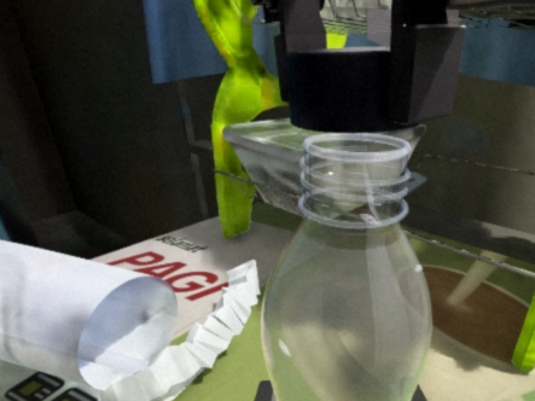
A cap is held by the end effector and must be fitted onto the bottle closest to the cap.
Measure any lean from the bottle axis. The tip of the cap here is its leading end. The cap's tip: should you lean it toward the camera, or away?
toward
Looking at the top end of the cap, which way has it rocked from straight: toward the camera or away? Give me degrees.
Toward the camera, 3°
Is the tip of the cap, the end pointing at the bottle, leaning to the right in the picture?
Yes
